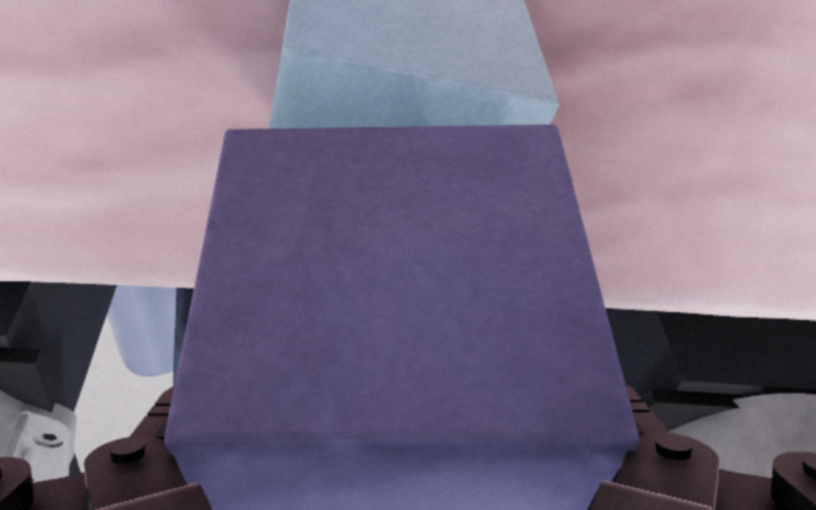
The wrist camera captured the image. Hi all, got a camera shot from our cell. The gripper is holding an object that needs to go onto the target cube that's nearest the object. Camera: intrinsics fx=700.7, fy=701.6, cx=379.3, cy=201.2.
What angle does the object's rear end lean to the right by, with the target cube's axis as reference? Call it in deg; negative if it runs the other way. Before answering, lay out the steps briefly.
Leading end at (392, 232)
50 mm back along its center line: (395, 422)
If it were straight, that would be at (399, 414)
The difference has a component of 4.6 px to the left
At about 5.05 px/mm, that's 4.6 / 5.05 = 0.9 mm
Its rear end leans asin(0.9 / 50) = 1° that way, so its leading end points to the right
Answer: -1

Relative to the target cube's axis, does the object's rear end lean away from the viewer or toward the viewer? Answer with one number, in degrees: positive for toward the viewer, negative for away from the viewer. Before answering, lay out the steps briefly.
If it were straight, the object would be seen about 46° from end-on
It's seen about 49° from end-on
Its rear end leans 49 - 46 = 3° away from the viewer, so its leading end points toward the viewer
Answer: -3

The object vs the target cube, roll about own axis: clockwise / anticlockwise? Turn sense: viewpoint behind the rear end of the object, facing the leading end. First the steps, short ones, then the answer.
Across its leading end, its midline runs from (250, 234) to (535, 231)
Matched to the target cube, that would run from (249, 209) to (525, 254)
So it's rolled about 15° anticlockwise
Answer: Anticlockwise

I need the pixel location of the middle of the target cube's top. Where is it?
(391, 183)

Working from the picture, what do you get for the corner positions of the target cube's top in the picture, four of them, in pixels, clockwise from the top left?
(280, 47), (563, 104), (472, 282), (247, 248)

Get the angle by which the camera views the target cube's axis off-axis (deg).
41

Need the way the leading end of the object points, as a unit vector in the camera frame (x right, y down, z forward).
[0.00, -0.73, 0.69]

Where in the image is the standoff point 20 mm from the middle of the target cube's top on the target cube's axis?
(393, 236)

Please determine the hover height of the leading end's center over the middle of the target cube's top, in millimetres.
18.7

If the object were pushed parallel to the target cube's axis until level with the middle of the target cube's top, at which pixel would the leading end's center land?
(390, 182)

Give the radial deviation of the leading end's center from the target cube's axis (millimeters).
0.3
